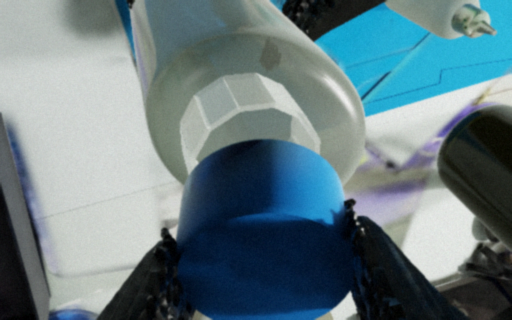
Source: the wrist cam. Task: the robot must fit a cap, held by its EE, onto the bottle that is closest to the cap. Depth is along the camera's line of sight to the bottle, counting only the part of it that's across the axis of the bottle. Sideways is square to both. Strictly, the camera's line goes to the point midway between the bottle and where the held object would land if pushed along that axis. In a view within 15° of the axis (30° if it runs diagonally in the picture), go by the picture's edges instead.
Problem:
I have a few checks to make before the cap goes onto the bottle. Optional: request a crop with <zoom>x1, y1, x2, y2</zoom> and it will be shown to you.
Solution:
<zoom>90, 10, 400, 320</zoom>
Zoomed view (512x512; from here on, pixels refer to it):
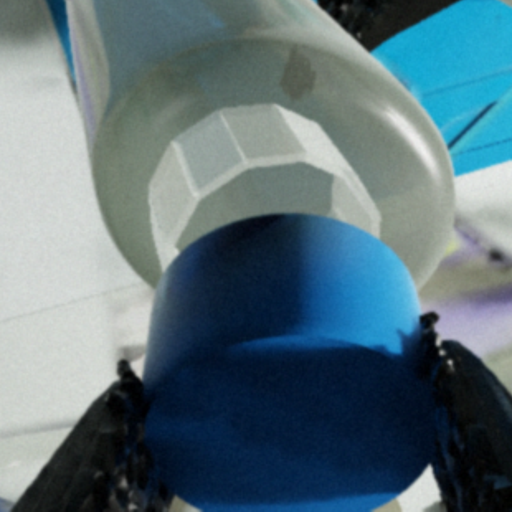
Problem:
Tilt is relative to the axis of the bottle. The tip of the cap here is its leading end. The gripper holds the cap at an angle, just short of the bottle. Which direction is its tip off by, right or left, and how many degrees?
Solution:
Right, 14 degrees
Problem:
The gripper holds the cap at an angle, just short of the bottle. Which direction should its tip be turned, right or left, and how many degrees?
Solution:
Left, 14 degrees
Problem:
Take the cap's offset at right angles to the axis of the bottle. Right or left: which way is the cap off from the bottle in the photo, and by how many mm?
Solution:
Left, 2.8 mm
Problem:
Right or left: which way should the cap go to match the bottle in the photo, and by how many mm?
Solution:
Right, 2.8 mm
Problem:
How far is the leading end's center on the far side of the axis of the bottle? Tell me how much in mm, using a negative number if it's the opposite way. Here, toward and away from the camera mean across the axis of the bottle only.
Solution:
+7.0
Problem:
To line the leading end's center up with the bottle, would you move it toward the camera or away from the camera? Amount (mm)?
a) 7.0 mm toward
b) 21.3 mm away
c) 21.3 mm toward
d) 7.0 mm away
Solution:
a
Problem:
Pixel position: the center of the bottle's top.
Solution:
(275, 255)
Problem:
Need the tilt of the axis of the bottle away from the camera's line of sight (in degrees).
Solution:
36°
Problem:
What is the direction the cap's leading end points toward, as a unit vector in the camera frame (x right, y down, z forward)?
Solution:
[-0.03, -0.61, 0.79]
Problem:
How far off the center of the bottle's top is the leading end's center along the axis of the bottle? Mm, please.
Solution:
6.0 mm
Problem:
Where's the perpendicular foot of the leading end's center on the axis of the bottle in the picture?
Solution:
(287, 278)
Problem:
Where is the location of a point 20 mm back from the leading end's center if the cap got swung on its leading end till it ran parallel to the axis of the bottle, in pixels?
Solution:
(328, 418)
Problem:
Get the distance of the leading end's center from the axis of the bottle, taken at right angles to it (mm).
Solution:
7.5 mm
